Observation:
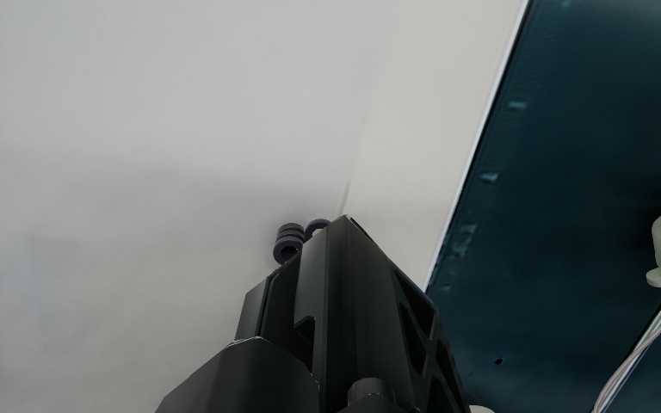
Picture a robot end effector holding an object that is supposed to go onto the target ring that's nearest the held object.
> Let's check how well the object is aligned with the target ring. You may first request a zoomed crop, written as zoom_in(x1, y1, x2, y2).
zoom_in(220, 140, 390, 310)
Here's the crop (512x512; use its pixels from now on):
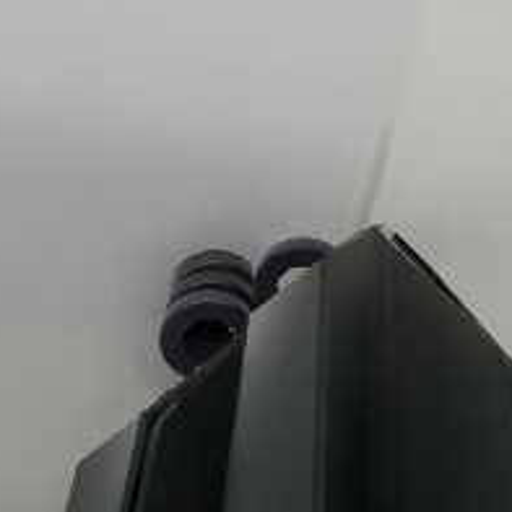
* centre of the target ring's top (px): (208, 342)
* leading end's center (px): (303, 281)
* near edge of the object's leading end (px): (300, 235)
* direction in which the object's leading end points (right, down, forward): [0.00, -0.43, 0.90]

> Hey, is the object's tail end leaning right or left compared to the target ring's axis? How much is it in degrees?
left, 5 degrees

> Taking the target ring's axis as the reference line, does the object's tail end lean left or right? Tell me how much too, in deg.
left, 5 degrees

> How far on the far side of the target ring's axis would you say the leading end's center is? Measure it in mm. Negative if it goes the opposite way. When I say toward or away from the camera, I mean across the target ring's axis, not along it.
-7.1

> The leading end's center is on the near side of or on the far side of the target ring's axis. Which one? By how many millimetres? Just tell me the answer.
near side, 7.1 mm
